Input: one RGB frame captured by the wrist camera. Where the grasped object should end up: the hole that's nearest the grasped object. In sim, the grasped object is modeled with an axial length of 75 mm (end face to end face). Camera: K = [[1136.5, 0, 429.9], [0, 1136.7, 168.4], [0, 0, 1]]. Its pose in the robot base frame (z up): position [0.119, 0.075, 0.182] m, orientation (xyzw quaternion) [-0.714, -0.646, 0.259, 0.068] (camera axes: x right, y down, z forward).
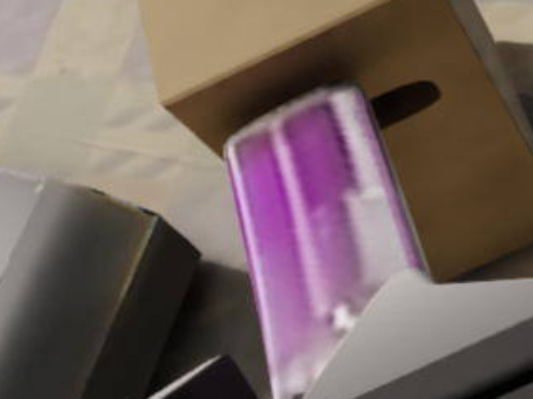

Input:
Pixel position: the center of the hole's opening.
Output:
(367, 119)

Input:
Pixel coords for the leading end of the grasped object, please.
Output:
(292, 118)

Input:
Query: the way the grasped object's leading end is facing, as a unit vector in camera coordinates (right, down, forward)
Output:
[-0.25, -0.69, 0.68]

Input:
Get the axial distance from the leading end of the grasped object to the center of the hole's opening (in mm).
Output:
3.7 mm

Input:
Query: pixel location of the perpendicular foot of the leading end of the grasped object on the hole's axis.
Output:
(373, 137)

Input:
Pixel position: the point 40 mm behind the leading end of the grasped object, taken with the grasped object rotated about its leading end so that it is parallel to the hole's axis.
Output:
(363, 359)

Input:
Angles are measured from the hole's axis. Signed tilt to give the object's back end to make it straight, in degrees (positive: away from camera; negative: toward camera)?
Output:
+12.7°

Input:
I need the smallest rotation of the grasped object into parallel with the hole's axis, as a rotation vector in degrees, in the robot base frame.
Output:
[-3, 12, -1]

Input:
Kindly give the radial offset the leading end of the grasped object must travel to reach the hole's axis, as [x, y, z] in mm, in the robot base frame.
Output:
[-2.3, 8.2, -13.4]

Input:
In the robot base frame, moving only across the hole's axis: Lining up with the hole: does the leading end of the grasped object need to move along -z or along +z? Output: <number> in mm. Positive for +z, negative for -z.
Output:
-13.4

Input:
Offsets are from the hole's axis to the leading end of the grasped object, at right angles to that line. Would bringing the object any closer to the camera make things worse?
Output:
Yes

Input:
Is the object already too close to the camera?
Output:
Yes

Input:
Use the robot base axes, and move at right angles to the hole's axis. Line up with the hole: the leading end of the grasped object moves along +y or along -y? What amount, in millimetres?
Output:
+y, 8.2 mm

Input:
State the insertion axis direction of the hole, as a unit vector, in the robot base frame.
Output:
[-0.96, -0.27, 0.00]
